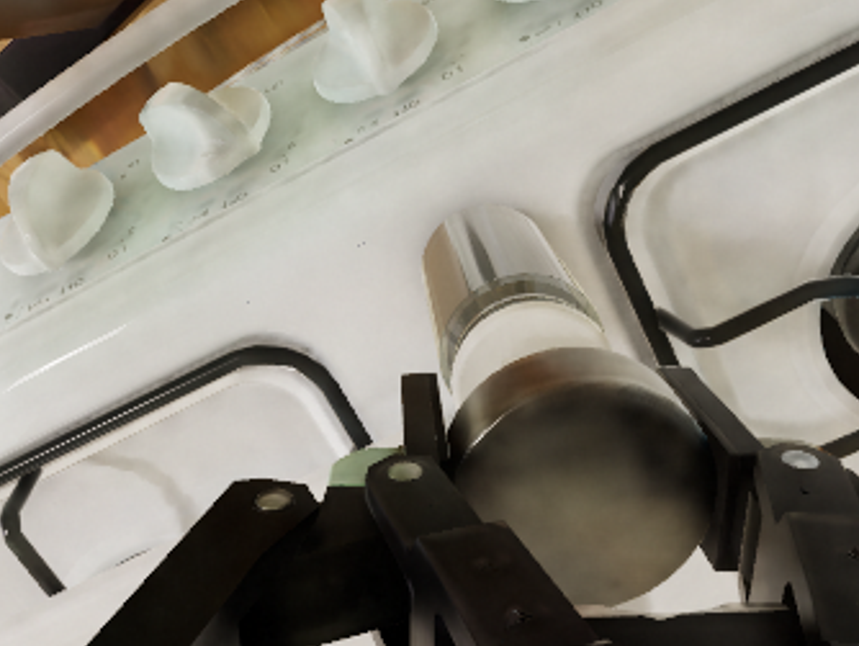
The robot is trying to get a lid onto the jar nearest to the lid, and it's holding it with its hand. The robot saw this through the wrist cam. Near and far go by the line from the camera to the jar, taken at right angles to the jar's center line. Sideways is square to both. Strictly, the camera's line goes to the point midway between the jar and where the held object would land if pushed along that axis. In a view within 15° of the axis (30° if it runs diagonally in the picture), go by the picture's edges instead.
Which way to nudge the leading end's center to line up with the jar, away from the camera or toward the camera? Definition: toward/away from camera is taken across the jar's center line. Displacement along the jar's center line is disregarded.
away

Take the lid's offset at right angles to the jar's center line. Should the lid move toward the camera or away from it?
away

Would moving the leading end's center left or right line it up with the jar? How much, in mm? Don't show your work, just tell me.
0 mm

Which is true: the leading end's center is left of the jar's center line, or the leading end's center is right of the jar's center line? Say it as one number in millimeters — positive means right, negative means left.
0

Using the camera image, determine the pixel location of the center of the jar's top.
(537, 387)

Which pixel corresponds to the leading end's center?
(565, 459)

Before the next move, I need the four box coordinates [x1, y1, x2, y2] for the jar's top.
[453, 309, 619, 460]

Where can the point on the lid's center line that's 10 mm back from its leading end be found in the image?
(578, 491)

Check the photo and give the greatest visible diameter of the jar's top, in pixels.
168 px

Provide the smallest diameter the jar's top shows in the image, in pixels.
148 px

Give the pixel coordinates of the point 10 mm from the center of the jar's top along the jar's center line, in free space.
(545, 407)

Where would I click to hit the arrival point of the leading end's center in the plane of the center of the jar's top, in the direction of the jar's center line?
(518, 345)

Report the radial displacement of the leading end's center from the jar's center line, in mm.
12 mm
